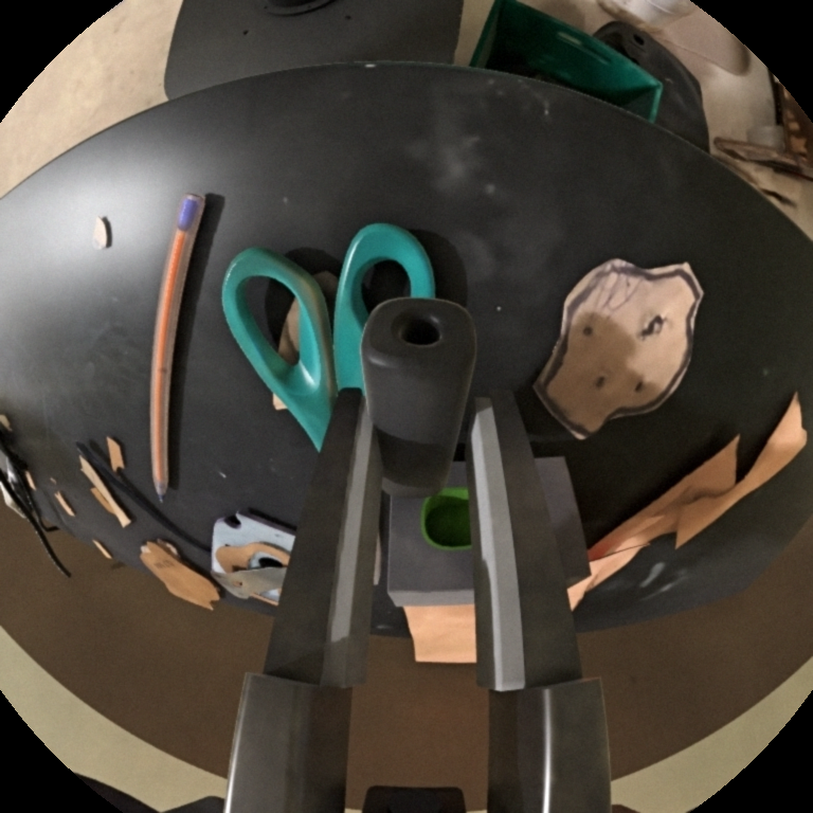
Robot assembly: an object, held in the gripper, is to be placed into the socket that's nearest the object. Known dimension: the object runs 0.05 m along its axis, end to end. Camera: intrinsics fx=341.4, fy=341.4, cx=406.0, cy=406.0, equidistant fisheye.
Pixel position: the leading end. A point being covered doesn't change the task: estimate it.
(413, 469)
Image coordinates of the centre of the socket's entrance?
(458, 517)
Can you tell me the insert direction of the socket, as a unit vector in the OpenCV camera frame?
[0.05, 0.65, 0.76]
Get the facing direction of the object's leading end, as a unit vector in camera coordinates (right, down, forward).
[-0.02, 0.57, 0.82]
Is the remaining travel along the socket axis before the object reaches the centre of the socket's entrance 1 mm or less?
No
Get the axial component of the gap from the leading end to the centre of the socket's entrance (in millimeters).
16.9
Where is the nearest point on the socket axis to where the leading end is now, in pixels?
(464, 492)
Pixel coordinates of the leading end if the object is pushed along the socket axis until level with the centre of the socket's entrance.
(415, 496)
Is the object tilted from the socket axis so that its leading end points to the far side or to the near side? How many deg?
5 deg to the far side
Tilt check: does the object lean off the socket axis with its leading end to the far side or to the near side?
Far side
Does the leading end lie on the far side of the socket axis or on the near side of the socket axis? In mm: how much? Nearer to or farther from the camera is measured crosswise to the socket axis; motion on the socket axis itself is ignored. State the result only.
5.9 mm to the far side
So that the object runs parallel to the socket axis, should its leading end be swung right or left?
Right
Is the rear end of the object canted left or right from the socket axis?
Right
